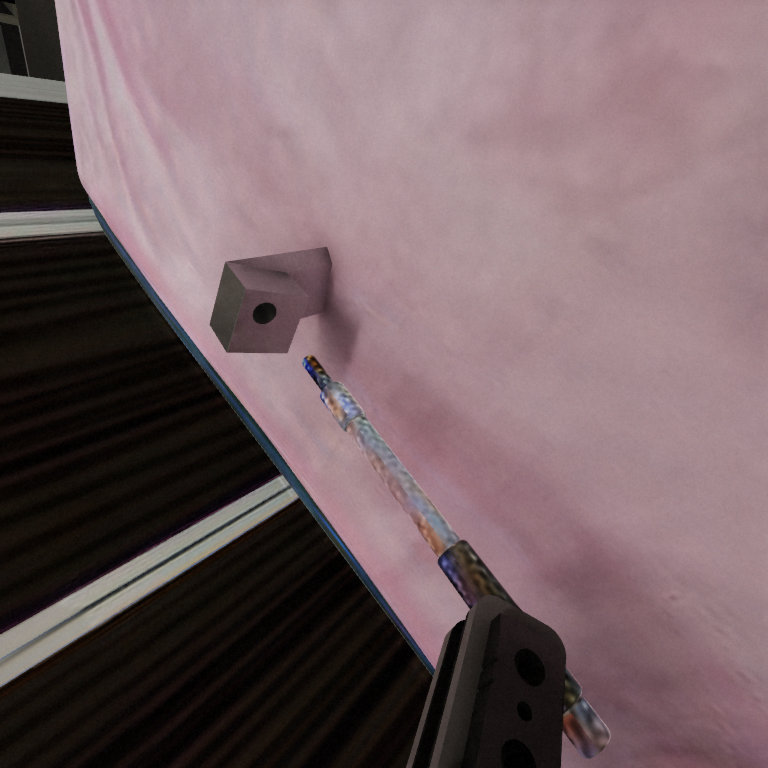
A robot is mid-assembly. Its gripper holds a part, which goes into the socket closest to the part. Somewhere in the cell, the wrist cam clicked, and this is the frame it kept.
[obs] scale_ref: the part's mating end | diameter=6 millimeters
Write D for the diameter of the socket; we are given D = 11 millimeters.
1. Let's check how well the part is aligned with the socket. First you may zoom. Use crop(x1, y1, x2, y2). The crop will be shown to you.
crop(240, 280, 380, 420)
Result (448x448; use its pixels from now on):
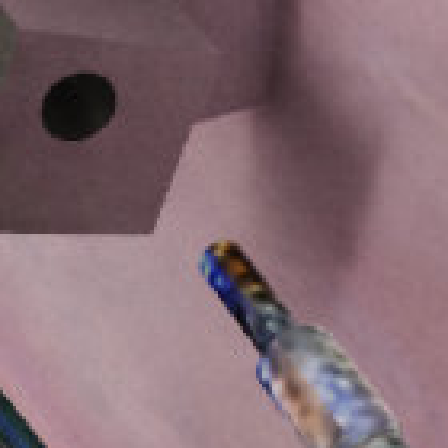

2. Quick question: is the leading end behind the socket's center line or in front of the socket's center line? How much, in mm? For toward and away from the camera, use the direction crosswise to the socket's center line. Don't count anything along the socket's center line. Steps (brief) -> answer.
Leading end at [217, 255], socket at [79, 107]
Gap along the axis ≈ 34.3 mm
Pushed straight in, it lands at [104, 112]
Its miss has a component of 19.1 px away from the viewer
Scale that way ≈ 5.73 px/mm
Offset = 19.1 / 5.73 = 3.3 mm
Final answer: behind, 3.3 mm

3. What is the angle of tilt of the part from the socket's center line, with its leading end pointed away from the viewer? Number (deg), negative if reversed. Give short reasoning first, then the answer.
Leading end at [217, 255]
30 mm back along its center line: [336, 414]
If it were straight, that would be at [338, 409]
The difference has a component of 2.4 px away from the viewer
At about 4.82 px/mm, that's 2.4 / 4.82 = 0.5 mm
Its tail end leans asin(0.5 / 30) = 1° that way, so its leading end points toward the viewer
Final answer: -1
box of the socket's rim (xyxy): [40, 71, 116, 141]
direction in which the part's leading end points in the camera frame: [-0.56, -0.64, 0.53]
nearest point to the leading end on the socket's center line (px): [190, 252]
